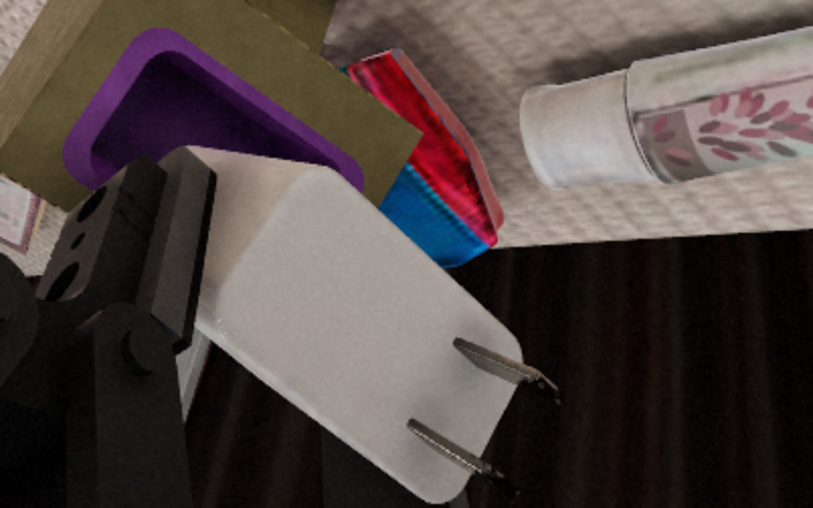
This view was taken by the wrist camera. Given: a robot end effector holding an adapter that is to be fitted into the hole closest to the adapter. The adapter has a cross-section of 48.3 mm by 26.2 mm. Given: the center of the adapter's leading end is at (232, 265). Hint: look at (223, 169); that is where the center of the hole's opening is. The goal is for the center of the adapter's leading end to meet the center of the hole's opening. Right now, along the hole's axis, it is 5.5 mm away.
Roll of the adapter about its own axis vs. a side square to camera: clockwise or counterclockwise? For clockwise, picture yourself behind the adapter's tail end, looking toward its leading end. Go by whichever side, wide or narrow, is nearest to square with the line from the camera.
Clockwise

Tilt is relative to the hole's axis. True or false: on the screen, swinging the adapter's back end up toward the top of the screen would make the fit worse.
True

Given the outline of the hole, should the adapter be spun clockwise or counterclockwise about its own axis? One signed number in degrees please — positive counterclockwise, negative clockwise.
7

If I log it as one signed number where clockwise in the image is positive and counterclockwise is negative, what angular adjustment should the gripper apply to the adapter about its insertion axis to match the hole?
-7°

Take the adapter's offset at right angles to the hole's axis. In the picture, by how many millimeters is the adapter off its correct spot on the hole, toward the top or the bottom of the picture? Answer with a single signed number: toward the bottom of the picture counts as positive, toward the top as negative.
+17.5 mm

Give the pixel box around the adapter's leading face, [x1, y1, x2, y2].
[96, 133, 351, 395]

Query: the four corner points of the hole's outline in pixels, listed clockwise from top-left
(162, 39), (352, 173), (279, 291), (77, 164)

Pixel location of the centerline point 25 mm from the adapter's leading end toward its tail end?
(295, 295)

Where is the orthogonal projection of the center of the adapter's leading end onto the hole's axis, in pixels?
(232, 176)

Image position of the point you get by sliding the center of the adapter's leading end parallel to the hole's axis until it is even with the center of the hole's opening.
(222, 256)

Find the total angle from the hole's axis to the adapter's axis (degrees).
9
